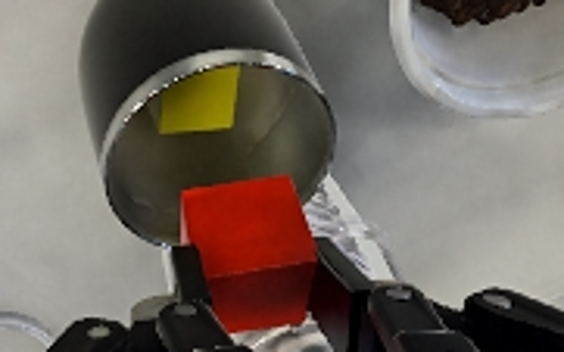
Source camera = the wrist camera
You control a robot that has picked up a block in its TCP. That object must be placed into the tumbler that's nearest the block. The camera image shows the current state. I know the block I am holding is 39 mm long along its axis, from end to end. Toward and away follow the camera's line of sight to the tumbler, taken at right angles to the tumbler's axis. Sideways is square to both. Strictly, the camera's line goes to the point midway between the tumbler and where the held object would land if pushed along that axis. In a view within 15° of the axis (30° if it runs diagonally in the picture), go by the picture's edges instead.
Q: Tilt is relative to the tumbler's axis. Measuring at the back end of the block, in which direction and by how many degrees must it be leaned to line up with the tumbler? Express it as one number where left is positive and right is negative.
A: -6.6°
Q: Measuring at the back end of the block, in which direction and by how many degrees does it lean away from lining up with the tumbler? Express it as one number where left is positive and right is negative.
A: +6.6°
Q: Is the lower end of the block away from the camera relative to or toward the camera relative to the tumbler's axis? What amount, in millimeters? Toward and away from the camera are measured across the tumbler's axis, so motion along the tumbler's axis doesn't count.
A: 8.8 mm away
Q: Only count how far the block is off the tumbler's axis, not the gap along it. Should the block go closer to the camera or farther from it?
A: Closer
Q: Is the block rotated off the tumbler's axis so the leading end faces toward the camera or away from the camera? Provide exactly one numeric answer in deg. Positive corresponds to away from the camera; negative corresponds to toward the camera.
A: -5.2
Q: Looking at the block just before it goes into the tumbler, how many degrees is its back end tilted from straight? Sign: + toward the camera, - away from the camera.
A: -5.2°
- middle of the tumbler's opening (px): [221, 169]
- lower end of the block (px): [231, 211]
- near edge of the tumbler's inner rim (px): [185, 76]
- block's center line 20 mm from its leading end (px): [242, 259]
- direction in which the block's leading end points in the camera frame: [-0.07, -0.76, 0.64]
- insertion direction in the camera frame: [-0.14, -0.67, 0.73]
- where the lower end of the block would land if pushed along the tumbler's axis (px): [223, 189]
